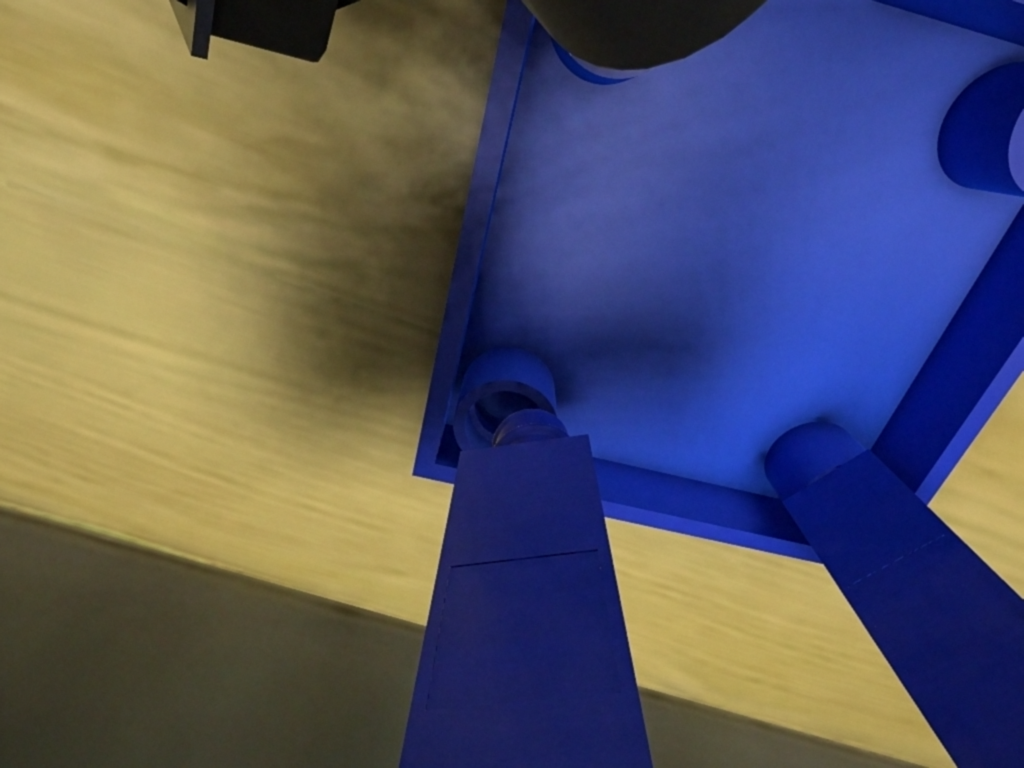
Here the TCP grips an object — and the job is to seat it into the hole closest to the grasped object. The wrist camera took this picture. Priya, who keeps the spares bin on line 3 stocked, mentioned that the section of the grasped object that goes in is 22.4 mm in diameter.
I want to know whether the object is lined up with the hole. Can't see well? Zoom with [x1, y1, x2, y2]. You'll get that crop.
[270, 290, 650, 670]
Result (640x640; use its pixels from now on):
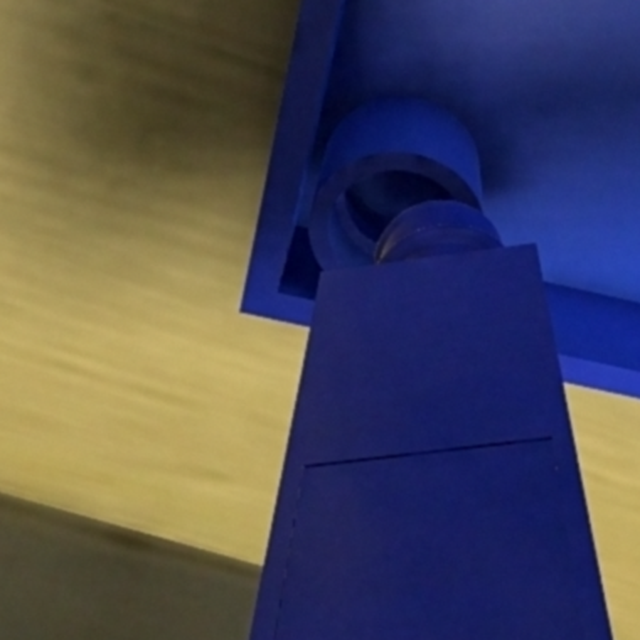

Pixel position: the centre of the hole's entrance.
(396, 231)

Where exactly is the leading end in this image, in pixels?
(441, 251)

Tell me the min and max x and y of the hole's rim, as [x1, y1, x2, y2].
[327, 170, 465, 289]

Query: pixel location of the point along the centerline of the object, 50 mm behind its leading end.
(445, 475)

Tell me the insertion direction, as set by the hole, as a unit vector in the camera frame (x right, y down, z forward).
[0.03, -0.43, 0.90]

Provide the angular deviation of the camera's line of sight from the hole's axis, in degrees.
30°

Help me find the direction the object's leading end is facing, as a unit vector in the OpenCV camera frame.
[0.02, -0.44, 0.90]

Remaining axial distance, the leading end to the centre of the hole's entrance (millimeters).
11.8 mm

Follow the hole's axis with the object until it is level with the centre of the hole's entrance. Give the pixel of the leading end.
(441, 216)

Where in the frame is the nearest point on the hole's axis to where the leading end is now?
(393, 267)

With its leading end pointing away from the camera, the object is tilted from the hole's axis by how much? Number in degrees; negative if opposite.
0

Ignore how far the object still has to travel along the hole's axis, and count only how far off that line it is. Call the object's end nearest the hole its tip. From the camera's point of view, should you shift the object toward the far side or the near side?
The far side

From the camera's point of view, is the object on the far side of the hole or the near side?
The near side

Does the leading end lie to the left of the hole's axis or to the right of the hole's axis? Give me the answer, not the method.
right

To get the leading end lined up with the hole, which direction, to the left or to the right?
left
